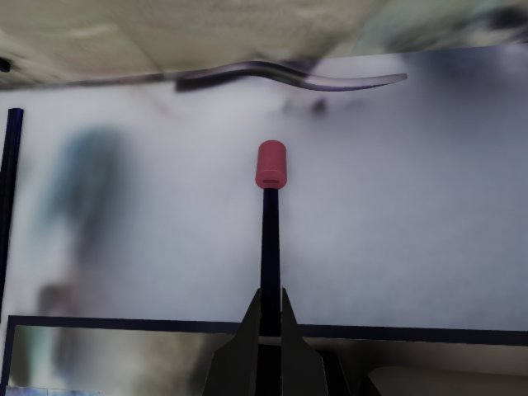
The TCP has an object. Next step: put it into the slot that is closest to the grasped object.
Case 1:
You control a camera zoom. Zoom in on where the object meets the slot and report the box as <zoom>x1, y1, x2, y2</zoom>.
<zoom>210, 150, 310, 250</zoom>
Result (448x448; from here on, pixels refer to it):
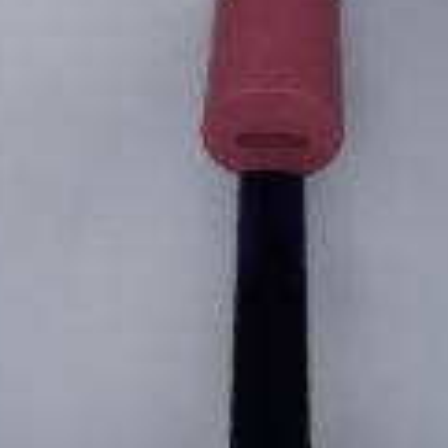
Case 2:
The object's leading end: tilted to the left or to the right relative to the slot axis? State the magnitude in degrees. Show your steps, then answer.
Leading end at [272, 173]
30 mm back along its center line: [272, 345]
If it were straight, that would be at [264, 346]
The difference has a component of 7.2 px to the right
At about 7.28 px/mm, that's 7.2 / 7.28 = 1.0 mm
Its back end leans asin(1.0 / 30) = 2° that way, so its leading end points to the left
Answer: left, 2 degrees
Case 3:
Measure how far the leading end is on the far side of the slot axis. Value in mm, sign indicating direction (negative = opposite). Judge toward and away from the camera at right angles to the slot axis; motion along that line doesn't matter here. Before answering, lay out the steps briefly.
Leading end at [272, 173], slot at [272, 140]
Gap along the axis ≈ 4.6 mm
Pushed straight in, it lands at [272, 151]
Its miss has a component of 11.2 px further from the camera
Scale that way ≈ 4.01 px/mm
Offset = 11.2 / 4.01 = 2.8 mm
Answer: 2.8
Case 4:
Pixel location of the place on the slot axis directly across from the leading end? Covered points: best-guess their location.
[271, 162]
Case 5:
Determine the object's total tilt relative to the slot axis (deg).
2 degrees
